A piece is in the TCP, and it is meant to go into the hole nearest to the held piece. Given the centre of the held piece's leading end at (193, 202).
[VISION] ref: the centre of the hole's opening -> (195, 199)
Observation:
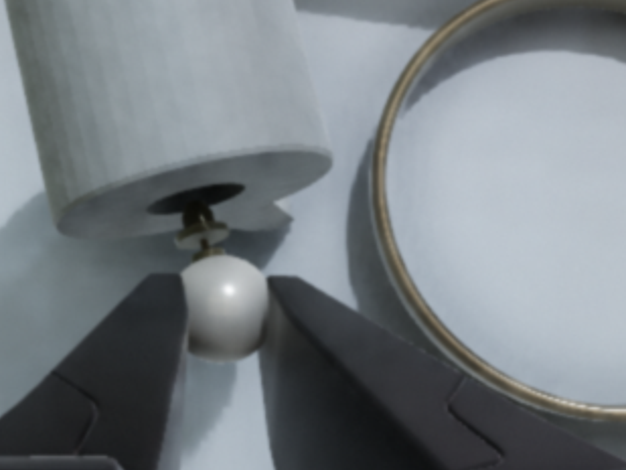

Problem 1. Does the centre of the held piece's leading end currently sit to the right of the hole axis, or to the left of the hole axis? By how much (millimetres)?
0 mm
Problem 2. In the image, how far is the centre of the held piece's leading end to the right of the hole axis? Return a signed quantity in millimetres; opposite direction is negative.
0
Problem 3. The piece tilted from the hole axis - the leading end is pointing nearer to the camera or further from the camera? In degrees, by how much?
6.5° further
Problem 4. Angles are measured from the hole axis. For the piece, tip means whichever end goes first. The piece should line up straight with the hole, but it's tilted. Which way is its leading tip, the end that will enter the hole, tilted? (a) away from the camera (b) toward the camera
a
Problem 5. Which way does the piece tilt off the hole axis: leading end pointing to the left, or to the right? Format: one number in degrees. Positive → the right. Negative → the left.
-1.1
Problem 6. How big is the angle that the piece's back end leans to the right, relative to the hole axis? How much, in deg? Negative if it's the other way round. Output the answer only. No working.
+1.1
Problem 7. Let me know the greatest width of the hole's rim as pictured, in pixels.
101
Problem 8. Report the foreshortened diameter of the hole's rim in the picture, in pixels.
21
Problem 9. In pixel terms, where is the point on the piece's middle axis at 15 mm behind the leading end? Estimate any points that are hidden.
(223, 317)
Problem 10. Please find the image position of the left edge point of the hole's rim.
(145, 211)
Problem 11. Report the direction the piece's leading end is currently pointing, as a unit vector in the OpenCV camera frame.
[-0.24, -0.94, 0.25]
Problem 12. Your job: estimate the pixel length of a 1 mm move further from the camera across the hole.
1.7
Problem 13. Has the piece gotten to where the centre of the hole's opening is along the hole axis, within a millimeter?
Yes
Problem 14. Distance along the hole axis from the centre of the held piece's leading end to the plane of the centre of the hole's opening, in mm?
0 mm
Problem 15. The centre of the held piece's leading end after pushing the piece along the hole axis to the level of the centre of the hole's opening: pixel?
(192, 199)
